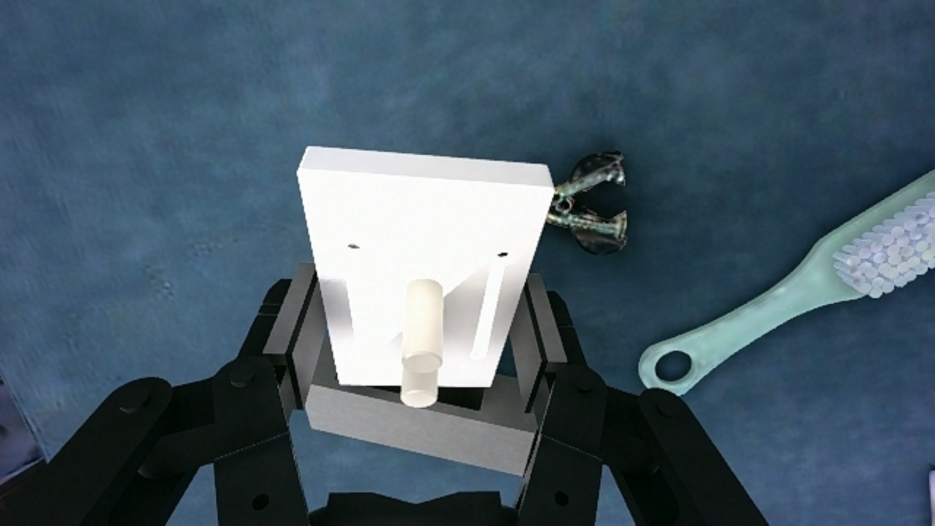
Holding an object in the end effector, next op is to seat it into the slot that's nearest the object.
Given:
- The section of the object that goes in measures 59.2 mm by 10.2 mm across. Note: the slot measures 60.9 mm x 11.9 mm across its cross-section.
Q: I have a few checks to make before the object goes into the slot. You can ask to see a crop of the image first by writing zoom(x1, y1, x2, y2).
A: zoom(210, 126, 610, 526)
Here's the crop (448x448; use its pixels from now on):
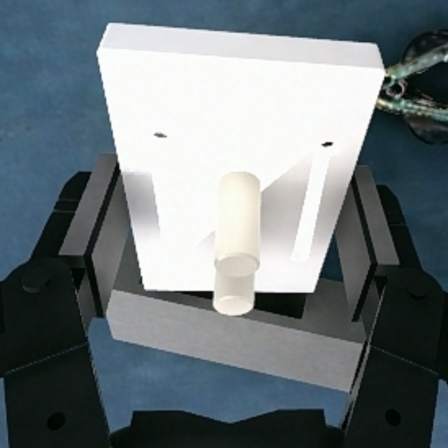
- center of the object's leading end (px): (231, 278)
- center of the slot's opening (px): (224, 287)
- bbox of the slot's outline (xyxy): [137, 257, 308, 319]
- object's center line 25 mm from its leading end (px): (233, 239)
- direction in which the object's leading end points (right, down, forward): [-0.12, 0.69, 0.72]
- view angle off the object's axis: 29 degrees
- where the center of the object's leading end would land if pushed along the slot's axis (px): (230, 287)
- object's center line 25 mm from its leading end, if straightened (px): (232, 234)
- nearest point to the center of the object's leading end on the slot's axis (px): (224, 278)
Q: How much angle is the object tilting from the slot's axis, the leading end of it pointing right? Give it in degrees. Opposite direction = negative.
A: -1
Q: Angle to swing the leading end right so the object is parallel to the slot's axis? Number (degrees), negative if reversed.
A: 1
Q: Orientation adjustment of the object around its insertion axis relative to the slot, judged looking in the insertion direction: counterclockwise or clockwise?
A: clockwise
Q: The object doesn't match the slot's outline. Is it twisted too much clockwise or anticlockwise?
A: anticlockwise
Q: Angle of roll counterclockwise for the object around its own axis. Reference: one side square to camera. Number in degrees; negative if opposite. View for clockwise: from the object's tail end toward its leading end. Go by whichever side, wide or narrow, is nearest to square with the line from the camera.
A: 1
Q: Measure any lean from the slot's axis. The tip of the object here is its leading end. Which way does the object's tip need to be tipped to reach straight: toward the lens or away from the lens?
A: Toward the lens, by 5°.
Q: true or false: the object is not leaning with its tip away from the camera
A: false
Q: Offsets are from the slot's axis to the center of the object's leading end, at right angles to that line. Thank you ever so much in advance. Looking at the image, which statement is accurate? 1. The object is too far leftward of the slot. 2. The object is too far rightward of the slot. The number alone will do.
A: 2
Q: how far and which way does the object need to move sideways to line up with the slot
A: 2 mm left
